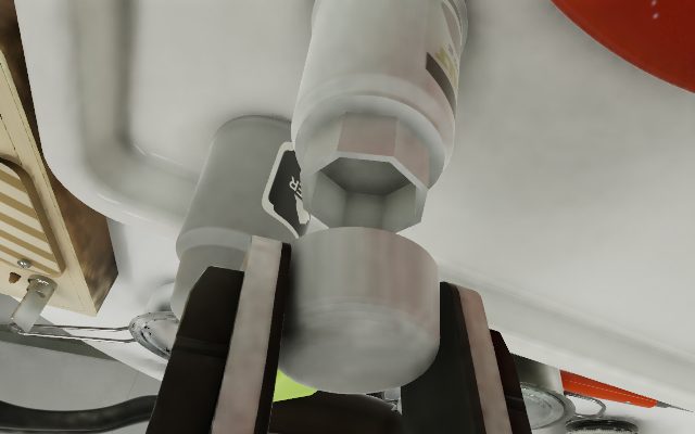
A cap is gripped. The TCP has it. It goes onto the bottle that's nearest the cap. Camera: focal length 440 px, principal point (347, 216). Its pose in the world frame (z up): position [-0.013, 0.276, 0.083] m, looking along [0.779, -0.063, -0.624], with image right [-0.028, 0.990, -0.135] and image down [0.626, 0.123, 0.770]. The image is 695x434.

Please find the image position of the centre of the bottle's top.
(362, 199)
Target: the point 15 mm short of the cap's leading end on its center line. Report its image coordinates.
(352, 360)
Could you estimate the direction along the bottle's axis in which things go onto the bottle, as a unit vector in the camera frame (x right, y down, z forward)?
[0.14, -0.77, 0.62]
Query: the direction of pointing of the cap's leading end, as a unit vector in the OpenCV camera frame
[0.01, -0.73, 0.69]
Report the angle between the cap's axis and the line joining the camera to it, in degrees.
55 deg
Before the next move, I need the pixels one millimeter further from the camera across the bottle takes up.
3.3
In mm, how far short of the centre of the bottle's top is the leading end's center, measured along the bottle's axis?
16 mm
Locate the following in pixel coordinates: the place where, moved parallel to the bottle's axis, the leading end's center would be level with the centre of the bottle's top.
(362, 219)
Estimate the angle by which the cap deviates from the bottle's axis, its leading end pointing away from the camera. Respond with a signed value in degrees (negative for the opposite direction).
5
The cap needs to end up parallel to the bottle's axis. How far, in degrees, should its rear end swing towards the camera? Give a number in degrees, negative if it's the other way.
-5
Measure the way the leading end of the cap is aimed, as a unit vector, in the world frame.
[0.08, -0.12, -0.99]
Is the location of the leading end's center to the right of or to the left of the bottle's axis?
right
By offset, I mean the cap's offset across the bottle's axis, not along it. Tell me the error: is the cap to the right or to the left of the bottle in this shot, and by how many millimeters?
To the right, 1 millimeter
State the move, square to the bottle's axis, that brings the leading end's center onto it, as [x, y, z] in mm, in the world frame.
[-6.2, -0.4, 0.0]
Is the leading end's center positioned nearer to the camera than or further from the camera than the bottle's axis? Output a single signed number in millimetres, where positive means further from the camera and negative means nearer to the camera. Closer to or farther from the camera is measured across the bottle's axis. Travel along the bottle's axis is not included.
6
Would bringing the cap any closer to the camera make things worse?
No
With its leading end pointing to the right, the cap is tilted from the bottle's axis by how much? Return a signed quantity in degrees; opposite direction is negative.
-7
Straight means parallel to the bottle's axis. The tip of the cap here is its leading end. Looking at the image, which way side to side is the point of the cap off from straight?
Left
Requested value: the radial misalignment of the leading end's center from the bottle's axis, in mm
6 mm
